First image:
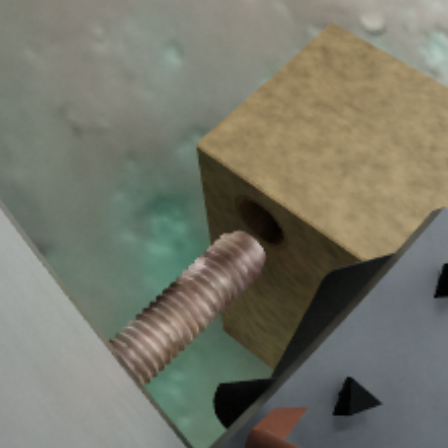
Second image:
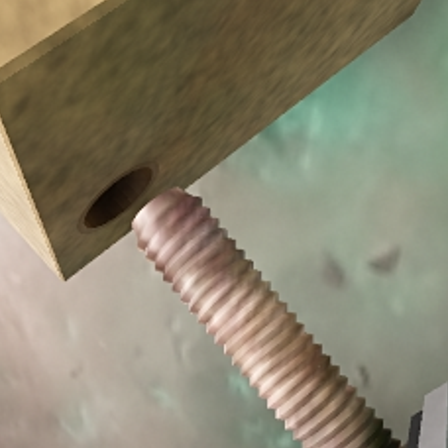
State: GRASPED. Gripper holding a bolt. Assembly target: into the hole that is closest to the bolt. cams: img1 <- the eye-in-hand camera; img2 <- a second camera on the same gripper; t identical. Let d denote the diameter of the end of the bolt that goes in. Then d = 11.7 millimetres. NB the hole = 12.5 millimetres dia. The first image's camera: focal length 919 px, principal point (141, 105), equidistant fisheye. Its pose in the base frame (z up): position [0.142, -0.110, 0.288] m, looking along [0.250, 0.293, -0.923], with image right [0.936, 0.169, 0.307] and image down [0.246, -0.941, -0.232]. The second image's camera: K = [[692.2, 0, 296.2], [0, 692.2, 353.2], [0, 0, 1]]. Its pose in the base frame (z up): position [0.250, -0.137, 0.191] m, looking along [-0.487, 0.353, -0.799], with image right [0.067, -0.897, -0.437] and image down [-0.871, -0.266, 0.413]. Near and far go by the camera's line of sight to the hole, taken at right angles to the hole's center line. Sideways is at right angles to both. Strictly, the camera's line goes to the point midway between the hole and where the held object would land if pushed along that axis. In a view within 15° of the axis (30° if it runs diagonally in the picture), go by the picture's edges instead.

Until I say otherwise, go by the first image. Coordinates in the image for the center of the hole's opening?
(261, 222)

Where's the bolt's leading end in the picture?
(249, 246)

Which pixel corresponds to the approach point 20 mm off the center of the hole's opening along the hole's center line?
(195, 285)

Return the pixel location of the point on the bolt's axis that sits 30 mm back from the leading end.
(150, 342)

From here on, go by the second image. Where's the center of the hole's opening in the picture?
(118, 198)

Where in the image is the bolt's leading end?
(157, 208)

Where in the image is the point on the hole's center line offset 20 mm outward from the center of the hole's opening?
(212, 302)

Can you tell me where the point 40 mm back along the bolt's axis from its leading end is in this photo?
(334, 424)

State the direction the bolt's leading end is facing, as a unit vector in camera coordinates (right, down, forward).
[-0.63, -0.77, 0.01]

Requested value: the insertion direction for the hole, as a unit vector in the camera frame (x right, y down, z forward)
[-0.67, -0.75, -0.02]

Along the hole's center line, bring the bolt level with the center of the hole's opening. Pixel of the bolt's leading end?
(135, 183)

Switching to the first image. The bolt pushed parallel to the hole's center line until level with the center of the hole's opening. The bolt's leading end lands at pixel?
(264, 232)

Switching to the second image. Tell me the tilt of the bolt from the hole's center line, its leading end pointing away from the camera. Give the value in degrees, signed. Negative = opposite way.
2.0

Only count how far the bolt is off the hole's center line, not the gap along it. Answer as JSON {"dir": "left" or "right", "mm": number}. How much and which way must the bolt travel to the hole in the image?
{"dir": "left", "mm": 3}
